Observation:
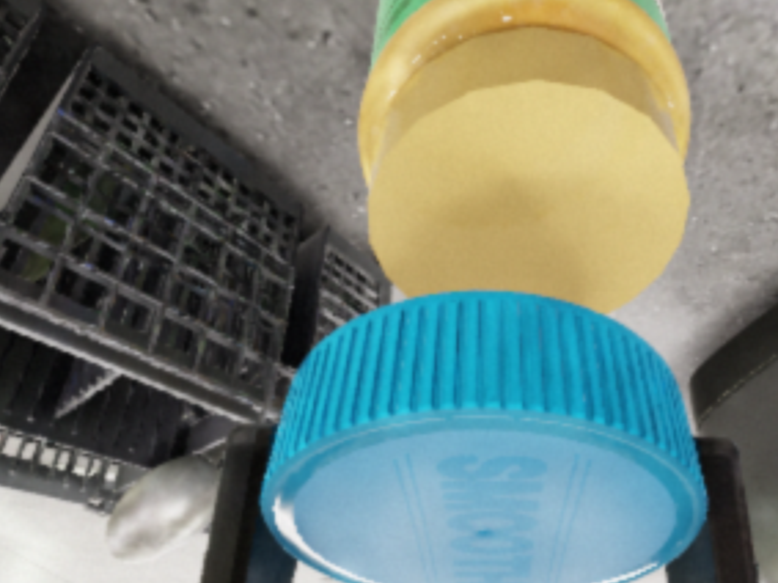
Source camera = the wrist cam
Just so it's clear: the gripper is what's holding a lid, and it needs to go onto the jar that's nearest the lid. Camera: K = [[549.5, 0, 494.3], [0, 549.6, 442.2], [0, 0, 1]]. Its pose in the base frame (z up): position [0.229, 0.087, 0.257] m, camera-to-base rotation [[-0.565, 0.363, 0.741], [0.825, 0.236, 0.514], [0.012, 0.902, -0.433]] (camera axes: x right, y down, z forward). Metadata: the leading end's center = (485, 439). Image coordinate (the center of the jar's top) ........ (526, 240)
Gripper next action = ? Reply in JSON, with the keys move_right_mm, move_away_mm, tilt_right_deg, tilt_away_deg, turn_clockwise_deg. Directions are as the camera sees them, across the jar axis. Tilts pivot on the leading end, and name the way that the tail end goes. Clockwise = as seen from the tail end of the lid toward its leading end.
{"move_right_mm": 9.1, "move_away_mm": -6.2, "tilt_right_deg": 0, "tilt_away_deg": 9, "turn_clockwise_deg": 0}

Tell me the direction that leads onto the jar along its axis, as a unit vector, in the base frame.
[0.00, 0.00, -1.00]

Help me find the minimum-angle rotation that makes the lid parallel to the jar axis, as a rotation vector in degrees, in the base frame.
[-6, 7, 0]

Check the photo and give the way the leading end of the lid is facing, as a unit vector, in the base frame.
[0.12, 0.10, -0.99]

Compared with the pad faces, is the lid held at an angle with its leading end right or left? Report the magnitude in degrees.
0°
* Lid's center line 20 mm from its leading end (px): (484, 536)
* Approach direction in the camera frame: [-0.01, -0.90, 0.43]
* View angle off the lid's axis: 55°
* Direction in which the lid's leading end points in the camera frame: [0.00, -0.82, 0.57]
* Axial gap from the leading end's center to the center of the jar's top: 43.6 mm
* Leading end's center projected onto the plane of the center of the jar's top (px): (485, 263)
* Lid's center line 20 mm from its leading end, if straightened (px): (486, 542)
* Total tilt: 9°
